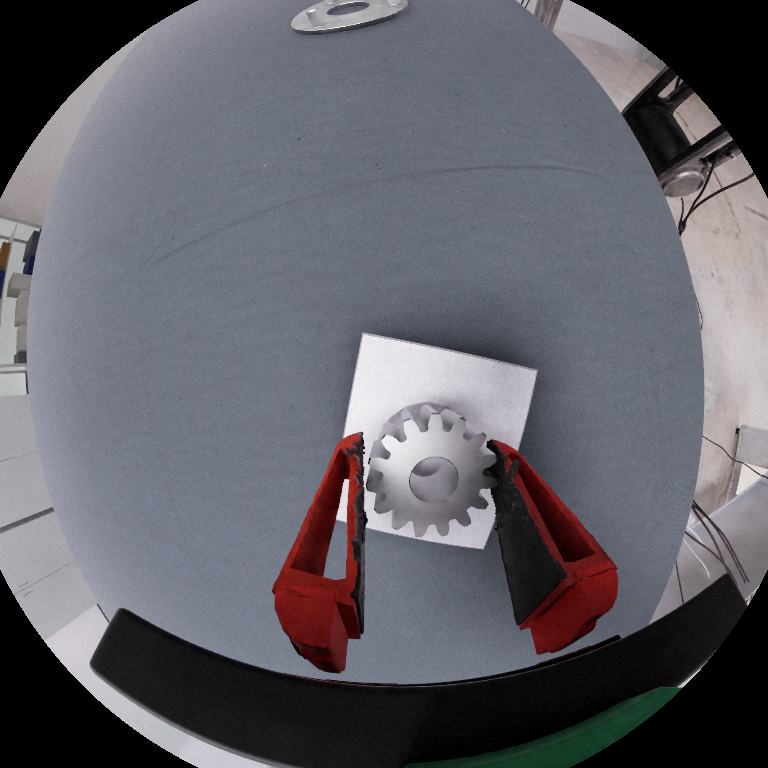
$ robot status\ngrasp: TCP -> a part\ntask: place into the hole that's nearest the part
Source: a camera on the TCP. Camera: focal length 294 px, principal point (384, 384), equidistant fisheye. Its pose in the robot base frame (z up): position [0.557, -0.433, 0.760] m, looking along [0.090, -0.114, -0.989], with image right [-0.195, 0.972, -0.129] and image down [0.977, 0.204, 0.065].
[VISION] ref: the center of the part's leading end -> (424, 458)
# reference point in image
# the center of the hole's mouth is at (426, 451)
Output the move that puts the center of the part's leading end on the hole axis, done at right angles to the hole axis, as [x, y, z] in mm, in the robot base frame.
[1.9, 1.4, 0.0]

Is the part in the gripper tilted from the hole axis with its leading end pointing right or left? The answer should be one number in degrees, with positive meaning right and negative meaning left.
-6

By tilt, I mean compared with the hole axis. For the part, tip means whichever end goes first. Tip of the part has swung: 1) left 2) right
1

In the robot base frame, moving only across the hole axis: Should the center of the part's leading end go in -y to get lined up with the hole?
No

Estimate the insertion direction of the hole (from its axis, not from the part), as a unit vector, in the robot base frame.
[0.00, 0.00, -1.00]

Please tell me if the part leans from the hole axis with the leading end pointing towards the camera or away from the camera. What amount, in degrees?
Away, 2°

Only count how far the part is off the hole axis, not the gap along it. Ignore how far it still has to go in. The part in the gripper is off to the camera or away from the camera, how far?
To the camera, 2 mm.

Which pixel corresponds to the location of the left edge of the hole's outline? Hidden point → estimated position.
(376, 453)

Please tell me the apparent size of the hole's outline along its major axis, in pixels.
100 px

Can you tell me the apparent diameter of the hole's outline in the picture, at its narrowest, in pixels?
94 px

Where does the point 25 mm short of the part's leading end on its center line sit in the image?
(433, 479)

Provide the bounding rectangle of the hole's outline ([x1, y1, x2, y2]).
[377, 401, 476, 496]

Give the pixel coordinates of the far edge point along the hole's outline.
(427, 497)

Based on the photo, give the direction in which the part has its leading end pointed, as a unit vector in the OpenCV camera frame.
[0.02, -0.02, 1.00]

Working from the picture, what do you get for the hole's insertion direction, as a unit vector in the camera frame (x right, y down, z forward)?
[0.13, -0.06, 0.99]

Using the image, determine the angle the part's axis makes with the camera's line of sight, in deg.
17°

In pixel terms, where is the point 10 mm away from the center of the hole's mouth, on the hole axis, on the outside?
(427, 458)

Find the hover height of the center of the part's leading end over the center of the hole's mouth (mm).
16 mm

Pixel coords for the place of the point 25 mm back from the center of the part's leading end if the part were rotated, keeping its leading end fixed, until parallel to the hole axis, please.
(425, 483)

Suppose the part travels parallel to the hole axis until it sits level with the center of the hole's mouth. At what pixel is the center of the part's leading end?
(424, 447)
